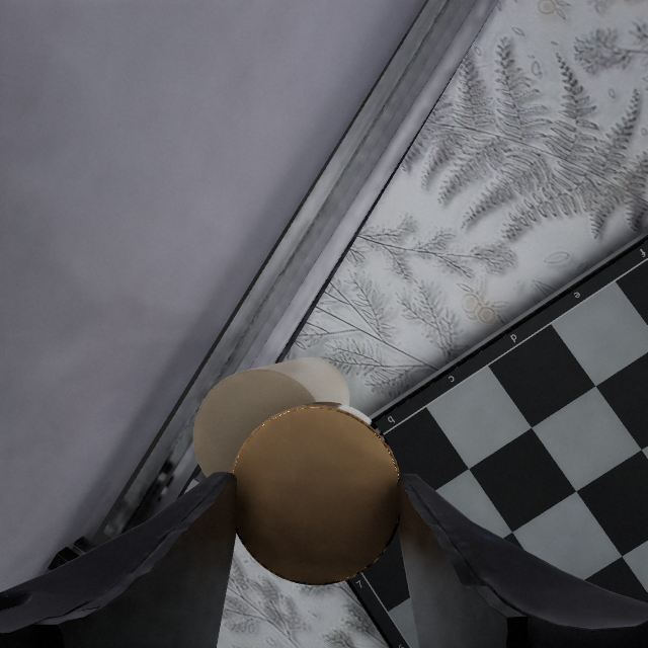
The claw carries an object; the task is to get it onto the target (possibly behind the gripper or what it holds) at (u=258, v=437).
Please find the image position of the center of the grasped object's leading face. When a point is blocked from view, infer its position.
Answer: (324, 472)
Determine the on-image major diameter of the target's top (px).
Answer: 137 px
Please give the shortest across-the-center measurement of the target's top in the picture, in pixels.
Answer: 132 px
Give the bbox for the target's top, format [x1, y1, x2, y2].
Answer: [192, 369, 325, 505]
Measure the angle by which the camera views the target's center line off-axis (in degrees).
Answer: 16°
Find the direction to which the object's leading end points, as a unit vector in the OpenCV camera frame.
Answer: [0.07, 0.11, 0.99]
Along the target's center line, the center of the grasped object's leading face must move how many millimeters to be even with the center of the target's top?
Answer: 2.7 mm
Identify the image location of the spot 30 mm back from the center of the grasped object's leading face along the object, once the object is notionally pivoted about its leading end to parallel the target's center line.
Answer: (312, 499)
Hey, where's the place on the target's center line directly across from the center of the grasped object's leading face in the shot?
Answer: (256, 439)
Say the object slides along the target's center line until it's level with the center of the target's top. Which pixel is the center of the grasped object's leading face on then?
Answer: (325, 469)
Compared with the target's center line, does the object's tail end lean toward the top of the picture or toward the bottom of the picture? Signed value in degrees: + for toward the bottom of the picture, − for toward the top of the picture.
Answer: -5
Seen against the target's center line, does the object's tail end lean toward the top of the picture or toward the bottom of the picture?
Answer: up
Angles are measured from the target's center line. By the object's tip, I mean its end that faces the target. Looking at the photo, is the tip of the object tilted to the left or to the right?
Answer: To the left.
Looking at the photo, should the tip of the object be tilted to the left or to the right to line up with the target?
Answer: To the right.
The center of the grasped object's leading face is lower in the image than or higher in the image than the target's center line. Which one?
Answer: lower
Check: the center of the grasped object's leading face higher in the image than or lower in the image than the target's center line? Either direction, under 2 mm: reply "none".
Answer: lower
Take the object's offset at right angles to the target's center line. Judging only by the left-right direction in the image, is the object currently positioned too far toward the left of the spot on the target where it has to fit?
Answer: No
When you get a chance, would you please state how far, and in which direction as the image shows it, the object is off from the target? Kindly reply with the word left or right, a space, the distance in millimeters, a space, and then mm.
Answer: right 21.3 mm
